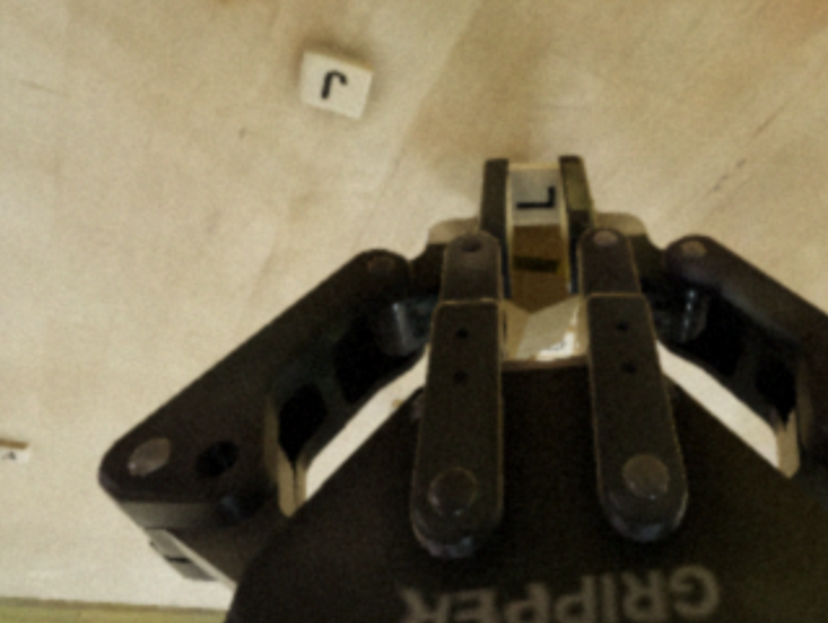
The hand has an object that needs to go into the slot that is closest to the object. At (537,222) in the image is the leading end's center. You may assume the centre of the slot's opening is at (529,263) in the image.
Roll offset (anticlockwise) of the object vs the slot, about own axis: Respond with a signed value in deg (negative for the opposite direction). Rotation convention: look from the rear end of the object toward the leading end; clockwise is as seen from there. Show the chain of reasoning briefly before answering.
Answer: Across its leading end, its midline runs from (506,223) to (568,221)
Matched to the slot, that would run from (506,223) to (568,220)
So it's rolled about 2° clockwise
So: -2
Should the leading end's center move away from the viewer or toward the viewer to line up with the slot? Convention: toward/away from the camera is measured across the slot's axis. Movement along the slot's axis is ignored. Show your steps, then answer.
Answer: Leading end at (537,222), slot at (529,263)
Gap along the axis ≈ 12.9 mm
Pushed straight in, it lands at (529,249)
Its miss has a component of 13.4 px away from the viewer
Scale that way ≈ 2.36 px/mm
Offset = 13.4 / 2.36 = 5.7 mm
So: Toward
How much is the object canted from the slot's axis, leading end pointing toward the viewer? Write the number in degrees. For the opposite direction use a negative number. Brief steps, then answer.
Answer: Leading end at (537,222)
10 mm back along its center line: (536,193)
If it were straight, that would be at (544,198)
The difference has a component of 4.5 px away from the viewer
At about 2.25 px/mm, that's 4.5 / 2.25 = 2.0 mm
Its rear end leans asin(2.0 / 10) = 12° that way, so its leading end points toward the viewer
So: 12
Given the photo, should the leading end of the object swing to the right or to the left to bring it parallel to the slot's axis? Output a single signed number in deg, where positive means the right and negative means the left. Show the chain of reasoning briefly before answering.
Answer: Leading end at (537,222)
10 mm back along its center line: (536,193)
If it were straight, that would be at (544,198)
The difference has a component of 9.3 px to the left
At about 3.4 px/mm, that's 9.3 / 3.4 = 2.7 mm
Its rear end leans asin(2.7 / 10) = 16° that way, so its leading end points to the right
So: -16
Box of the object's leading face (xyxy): [506, 217, 568, 226]
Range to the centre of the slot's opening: 17.8 cm
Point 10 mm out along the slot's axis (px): (536,242)
